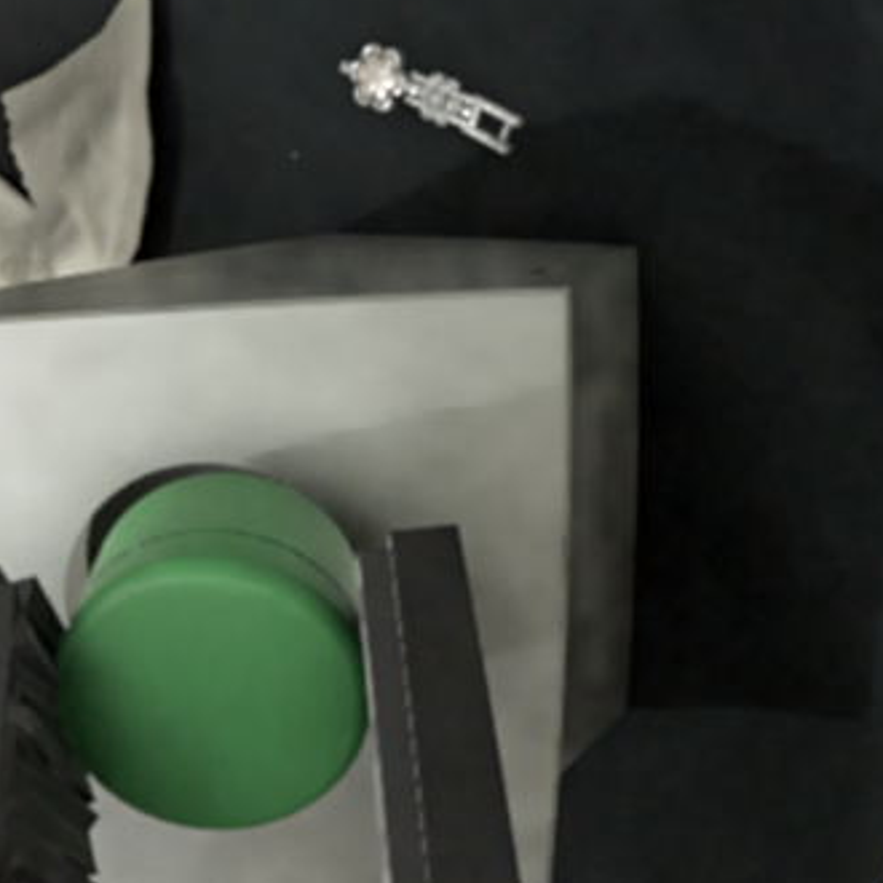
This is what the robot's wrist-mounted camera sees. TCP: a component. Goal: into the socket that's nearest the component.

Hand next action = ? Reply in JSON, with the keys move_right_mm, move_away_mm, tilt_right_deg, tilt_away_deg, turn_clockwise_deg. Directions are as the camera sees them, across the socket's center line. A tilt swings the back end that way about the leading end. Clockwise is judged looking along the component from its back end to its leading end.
{"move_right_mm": -2.4, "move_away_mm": 2.1, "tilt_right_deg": 0, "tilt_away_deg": -3, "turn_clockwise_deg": 0}
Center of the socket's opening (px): (206, 602)
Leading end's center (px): (227, 599)
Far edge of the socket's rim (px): (186, 727)
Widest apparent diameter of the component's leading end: 268 px
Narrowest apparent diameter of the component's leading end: 240 px
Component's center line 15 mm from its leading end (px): (218, 659)
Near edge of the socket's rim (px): (229, 464)
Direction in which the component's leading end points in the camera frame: [0.03, -0.28, 0.96]
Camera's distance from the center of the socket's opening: 13.5 cm
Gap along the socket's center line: 3.1 mm
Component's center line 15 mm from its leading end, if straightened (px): (219, 652)
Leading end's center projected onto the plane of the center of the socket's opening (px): (228, 589)
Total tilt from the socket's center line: 3.4 degrees
